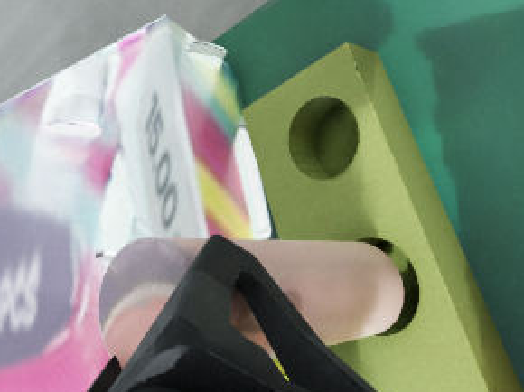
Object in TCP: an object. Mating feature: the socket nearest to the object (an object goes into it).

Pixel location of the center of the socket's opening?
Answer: (374, 285)
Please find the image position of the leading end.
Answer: (360, 287)
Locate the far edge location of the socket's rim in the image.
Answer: (334, 288)
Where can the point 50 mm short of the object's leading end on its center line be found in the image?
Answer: (298, 294)
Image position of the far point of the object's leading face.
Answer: (320, 291)
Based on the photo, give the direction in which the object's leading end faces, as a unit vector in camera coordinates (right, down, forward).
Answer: [0.65, 0.19, 0.74]
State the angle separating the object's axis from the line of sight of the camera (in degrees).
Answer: 24°
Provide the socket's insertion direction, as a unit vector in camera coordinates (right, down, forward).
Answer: [0.75, 0.16, 0.64]
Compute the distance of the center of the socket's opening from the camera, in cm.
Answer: 28.2 cm
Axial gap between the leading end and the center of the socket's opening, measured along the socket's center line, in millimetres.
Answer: 5.3 mm
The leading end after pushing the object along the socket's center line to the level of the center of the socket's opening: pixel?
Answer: (367, 287)
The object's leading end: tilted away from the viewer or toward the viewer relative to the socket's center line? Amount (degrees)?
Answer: Away, 9°
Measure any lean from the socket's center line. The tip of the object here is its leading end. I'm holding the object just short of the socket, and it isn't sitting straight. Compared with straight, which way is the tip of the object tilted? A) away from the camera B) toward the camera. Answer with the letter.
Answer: A
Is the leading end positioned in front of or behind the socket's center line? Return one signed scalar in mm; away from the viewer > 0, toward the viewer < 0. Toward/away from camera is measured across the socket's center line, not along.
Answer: +3.2
